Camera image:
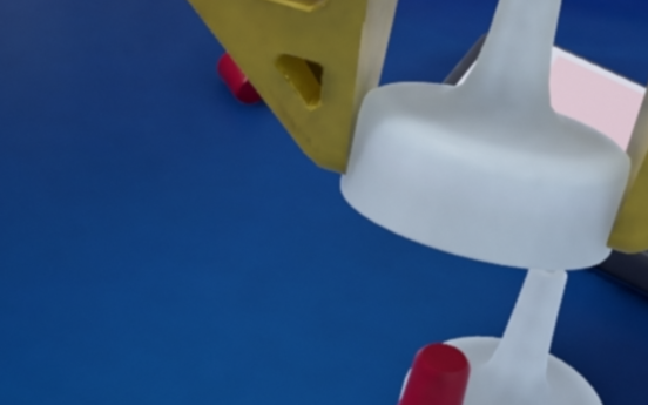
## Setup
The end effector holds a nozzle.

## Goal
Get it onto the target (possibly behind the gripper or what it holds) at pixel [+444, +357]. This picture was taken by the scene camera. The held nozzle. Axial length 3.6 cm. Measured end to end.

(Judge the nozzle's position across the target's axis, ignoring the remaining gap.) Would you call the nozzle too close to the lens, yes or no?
Yes
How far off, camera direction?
1.6 mm too close to the camera.
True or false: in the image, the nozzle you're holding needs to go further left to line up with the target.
False
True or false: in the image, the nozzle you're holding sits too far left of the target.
True
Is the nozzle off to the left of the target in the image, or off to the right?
It's off to the left.
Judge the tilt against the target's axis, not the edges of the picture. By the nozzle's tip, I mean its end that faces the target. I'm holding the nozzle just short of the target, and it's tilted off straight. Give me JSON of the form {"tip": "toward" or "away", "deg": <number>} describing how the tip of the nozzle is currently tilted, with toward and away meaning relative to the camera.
{"tip": "toward", "deg": 15}
